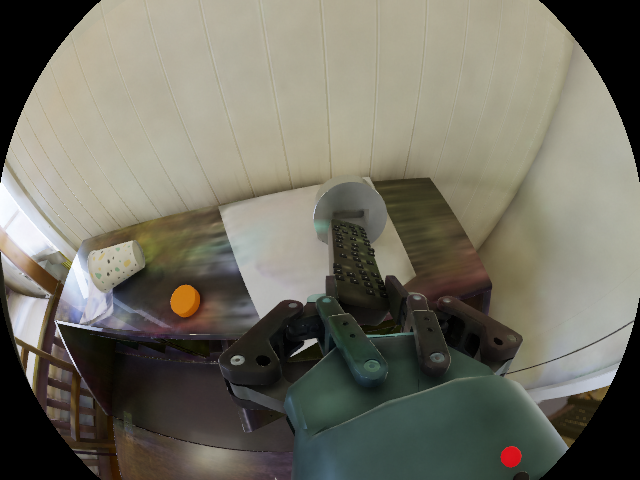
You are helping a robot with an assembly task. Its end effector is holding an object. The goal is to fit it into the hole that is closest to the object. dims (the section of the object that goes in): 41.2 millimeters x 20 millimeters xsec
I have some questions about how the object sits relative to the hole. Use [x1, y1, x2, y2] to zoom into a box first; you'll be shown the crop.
[300, 170, 440, 310]
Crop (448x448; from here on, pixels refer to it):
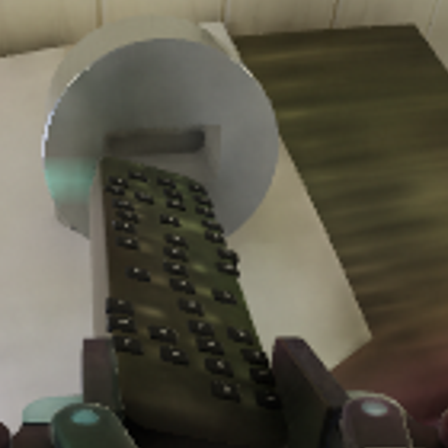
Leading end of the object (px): (144, 186)
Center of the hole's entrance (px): (163, 156)
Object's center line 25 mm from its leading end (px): (150, 215)
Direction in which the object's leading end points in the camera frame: [0.02, -0.46, 0.89]
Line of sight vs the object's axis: 25 deg
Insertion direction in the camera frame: [-0.01, -0.47, 0.88]
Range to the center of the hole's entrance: 27.4 cm

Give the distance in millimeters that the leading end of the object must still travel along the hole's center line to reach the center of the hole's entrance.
Hard to tell at this size: probably 0 to 24 mm. A closer look would settle it.
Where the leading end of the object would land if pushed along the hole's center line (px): (142, 179)

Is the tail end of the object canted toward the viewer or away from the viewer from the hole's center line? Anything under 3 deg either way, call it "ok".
ok

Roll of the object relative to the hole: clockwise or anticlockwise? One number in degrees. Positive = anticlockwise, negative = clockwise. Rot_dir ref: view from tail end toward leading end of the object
-19

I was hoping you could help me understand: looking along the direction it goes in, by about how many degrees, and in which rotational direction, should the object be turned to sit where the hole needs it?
19° counterclockwise

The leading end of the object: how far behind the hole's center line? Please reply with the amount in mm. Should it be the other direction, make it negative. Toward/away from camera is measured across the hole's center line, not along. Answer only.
+6.9

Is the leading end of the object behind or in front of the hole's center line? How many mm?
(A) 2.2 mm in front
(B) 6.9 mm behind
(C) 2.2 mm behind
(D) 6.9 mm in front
B

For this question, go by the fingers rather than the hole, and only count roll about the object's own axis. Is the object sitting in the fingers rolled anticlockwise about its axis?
No

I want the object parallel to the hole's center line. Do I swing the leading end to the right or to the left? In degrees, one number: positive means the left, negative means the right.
+1

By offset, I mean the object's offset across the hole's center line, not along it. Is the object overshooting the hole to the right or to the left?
left

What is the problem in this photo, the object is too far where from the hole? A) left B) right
A
